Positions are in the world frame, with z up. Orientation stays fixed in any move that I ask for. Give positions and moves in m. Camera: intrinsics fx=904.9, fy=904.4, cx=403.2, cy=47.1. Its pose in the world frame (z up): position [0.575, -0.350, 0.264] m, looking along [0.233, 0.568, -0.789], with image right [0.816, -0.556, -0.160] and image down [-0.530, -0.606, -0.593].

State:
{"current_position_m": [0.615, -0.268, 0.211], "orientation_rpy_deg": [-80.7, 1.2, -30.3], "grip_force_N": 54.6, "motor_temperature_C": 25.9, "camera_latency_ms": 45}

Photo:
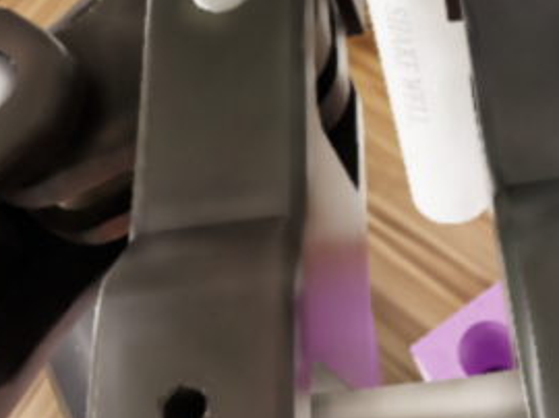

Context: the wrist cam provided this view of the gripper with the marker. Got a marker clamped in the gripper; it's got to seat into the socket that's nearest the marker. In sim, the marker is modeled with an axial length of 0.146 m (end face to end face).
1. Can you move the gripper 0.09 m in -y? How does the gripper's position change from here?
[0.000, -0.090, 0.000]
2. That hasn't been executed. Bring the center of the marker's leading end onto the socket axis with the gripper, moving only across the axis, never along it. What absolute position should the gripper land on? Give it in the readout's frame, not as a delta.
[0.613, -0.269, 0.211]
